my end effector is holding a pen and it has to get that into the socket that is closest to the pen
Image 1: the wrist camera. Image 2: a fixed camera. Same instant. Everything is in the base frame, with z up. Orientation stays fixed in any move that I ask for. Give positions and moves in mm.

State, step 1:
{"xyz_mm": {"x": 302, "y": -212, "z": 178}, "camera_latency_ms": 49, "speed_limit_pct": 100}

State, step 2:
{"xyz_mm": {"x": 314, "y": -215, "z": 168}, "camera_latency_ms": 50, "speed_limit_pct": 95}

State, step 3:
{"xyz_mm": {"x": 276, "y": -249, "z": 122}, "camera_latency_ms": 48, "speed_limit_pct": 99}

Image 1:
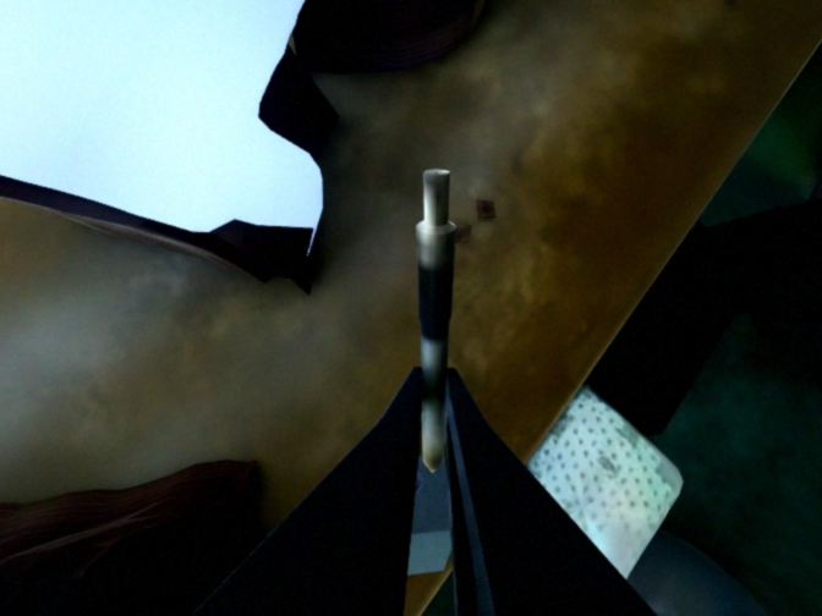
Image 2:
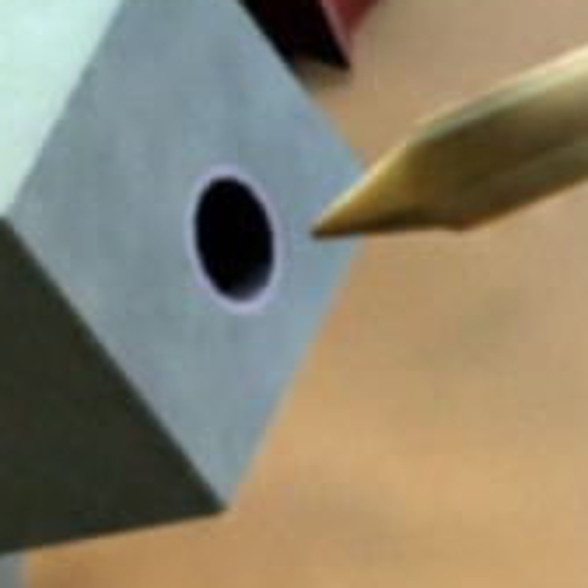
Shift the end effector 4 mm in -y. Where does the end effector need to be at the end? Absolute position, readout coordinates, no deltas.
{"x": 276, "y": -253, "z": 122}
